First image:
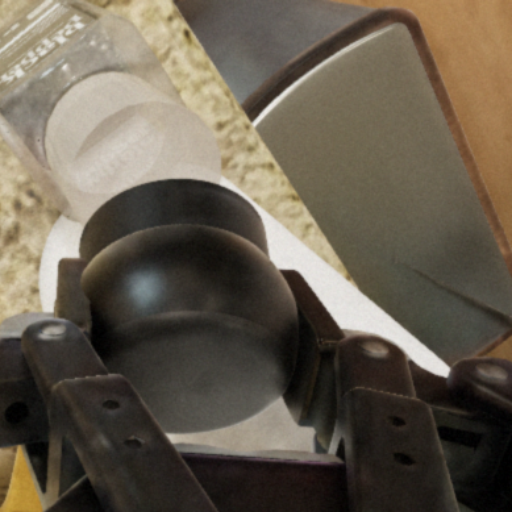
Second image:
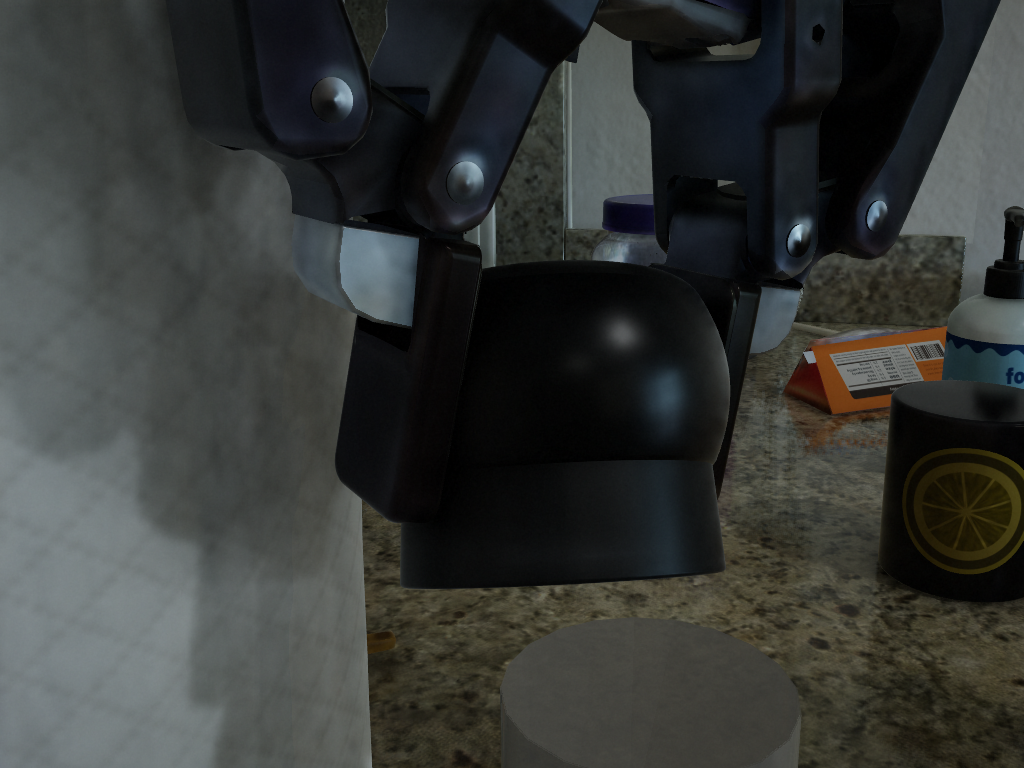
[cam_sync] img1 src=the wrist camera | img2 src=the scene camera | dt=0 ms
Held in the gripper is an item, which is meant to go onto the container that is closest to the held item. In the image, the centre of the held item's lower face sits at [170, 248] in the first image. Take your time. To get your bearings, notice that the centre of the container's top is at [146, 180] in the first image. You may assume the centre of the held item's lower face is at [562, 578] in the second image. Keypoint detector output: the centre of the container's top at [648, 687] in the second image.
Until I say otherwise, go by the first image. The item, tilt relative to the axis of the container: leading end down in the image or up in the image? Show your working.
Leading end at [170, 248]
30 mm back along its center line: [179, 340]
If it were straight, that would be at [213, 304]
The difference has a component of 41.1 px down in the image
At about 3.83 px/mm, that's 41.1 / 3.83 = 10.7 mm
Its tail end leans asin(10.7 / 30) = 21° that way, so its leading end points up in the image
Answer: Up
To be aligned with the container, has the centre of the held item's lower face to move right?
No
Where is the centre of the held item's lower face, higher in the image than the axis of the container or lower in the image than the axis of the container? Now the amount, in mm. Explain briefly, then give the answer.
Leading end at [170, 248], container at [146, 180]
Gap along the axis ≈ 12.3 mm
Pushed straight on, it lands at [156, 230]
Its miss has a component of 51.4 px down in the image
Scale that way ≈ 3.47 px/mm
Offset = 51.4 / 3.47 = 14.8 mm
Answer: Lower, 14.8 mm
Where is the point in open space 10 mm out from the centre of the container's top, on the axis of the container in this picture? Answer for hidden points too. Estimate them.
[157, 192]
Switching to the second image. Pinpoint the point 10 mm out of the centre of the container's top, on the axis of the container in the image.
[650, 624]
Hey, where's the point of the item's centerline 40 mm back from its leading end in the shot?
[546, 314]
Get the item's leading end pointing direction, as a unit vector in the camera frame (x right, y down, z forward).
[0.05, 0.99, -0.16]
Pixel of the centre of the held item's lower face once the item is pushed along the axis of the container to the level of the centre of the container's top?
[562, 653]
